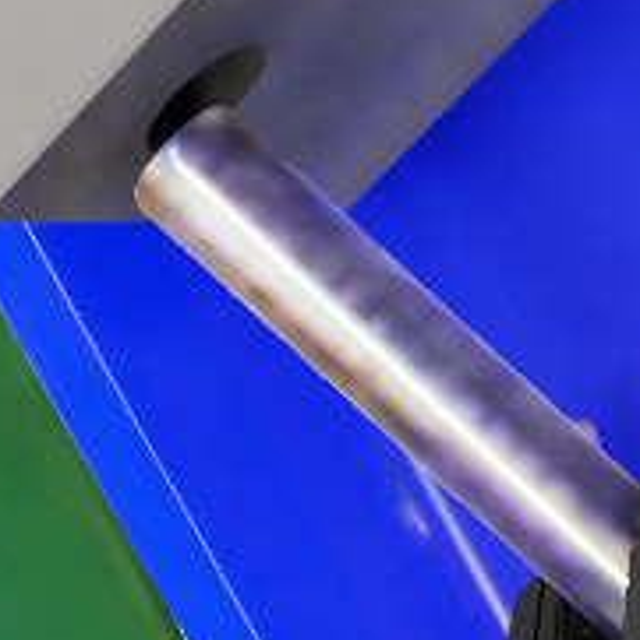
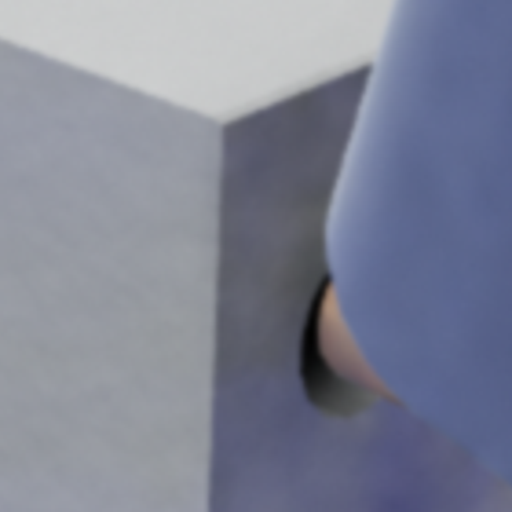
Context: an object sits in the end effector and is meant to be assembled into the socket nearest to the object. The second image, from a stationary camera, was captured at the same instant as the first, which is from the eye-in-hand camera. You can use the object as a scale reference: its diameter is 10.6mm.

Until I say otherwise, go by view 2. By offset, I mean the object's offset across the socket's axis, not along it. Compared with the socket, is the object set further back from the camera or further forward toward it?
Further forward

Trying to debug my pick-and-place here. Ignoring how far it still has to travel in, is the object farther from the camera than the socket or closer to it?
Closer

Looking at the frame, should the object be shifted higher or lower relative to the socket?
Lower

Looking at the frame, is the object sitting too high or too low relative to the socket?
Too high

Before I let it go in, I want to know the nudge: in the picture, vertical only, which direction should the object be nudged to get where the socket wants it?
Down

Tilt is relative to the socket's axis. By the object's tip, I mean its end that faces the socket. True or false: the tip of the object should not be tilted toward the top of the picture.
True

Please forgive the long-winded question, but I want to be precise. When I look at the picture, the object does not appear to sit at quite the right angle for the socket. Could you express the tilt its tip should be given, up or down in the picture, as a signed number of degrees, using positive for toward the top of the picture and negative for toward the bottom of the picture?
-4°

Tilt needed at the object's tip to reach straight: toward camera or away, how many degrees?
Away, 7°
